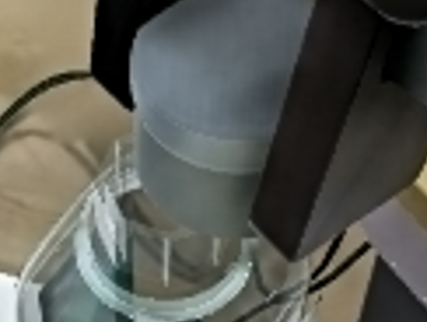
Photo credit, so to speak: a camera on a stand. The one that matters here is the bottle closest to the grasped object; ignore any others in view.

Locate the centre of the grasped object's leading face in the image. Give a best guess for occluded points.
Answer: (232, 157)

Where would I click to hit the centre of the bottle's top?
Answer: (166, 179)

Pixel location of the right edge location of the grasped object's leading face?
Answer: (330, 162)

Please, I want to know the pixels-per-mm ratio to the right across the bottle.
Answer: 8.1

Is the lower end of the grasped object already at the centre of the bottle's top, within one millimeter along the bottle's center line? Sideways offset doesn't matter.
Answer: no

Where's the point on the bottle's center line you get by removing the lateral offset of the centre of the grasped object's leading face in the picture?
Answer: (167, 149)

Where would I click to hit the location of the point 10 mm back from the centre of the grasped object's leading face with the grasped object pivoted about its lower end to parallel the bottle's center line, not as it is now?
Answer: (237, 104)

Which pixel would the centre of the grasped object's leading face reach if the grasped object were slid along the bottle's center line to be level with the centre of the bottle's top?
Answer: (229, 187)

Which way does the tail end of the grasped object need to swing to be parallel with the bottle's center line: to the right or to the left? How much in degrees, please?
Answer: 1° right

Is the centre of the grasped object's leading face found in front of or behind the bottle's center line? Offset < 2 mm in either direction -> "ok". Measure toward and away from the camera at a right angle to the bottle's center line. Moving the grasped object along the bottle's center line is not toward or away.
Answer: ok

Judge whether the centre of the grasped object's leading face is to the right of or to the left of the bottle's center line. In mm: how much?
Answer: 7.8 mm right
